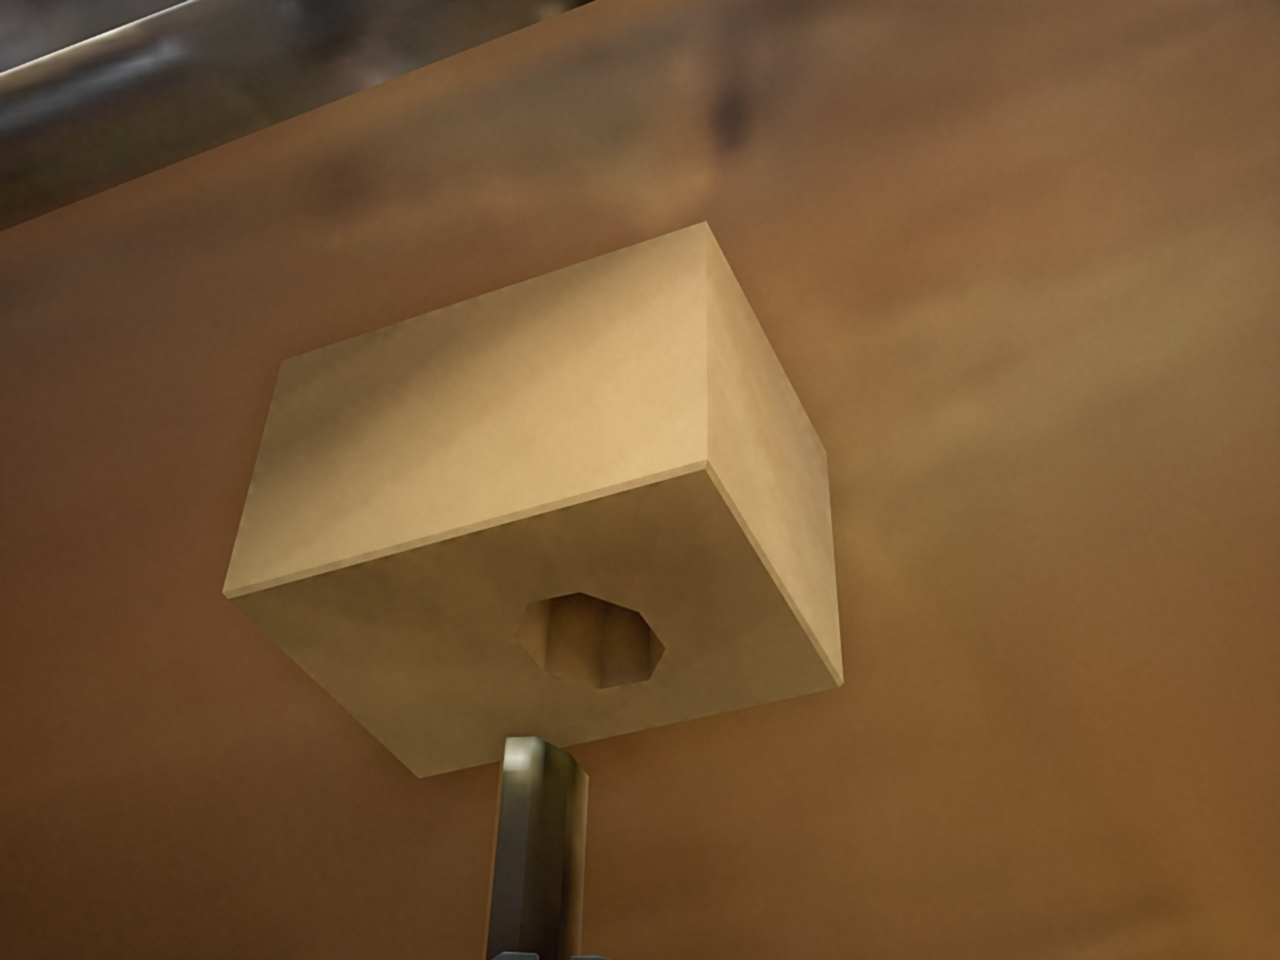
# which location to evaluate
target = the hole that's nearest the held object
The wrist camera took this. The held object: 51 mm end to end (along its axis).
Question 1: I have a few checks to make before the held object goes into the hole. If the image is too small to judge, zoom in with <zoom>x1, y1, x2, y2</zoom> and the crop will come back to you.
<zoom>280, 410, 830, 960</zoom>
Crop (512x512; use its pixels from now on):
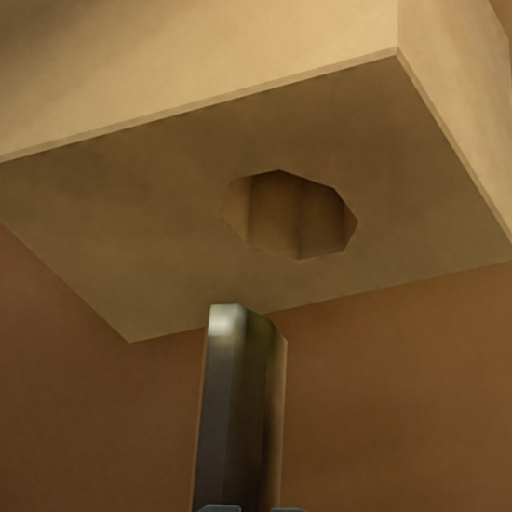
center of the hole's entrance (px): (288, 216)
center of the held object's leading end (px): (247, 325)
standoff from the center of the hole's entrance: 12.3 mm
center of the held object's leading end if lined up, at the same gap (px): (282, 327)
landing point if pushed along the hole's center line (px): (255, 214)
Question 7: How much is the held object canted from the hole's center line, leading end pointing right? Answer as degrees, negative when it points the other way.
0
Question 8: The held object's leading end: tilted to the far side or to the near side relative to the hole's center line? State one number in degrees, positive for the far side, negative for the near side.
1
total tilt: 1 degree
